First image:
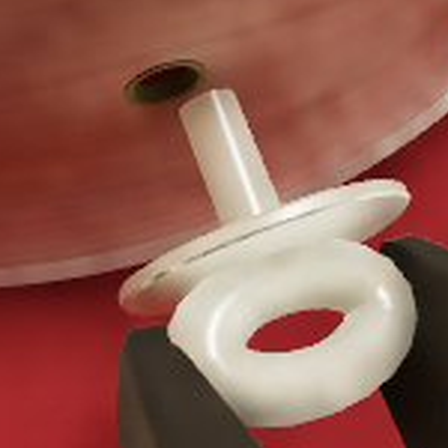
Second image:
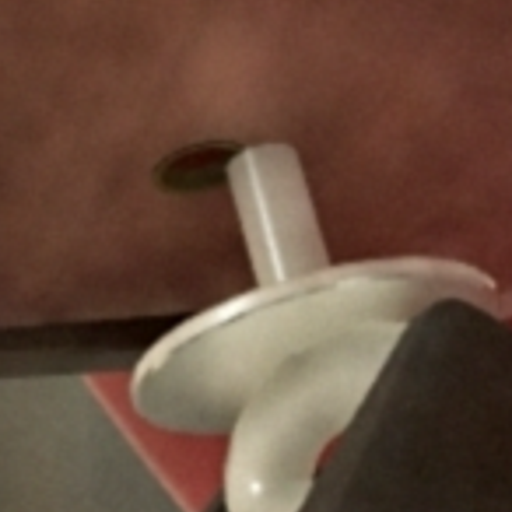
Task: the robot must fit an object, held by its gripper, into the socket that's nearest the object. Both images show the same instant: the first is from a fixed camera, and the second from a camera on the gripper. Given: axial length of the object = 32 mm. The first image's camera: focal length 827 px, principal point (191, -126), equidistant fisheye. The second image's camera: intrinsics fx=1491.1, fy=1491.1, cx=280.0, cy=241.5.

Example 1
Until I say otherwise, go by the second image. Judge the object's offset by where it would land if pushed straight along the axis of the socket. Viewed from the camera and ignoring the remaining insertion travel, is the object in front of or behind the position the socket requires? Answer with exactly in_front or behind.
in_front
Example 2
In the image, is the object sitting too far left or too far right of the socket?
Right
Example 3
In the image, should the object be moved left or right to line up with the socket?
Left
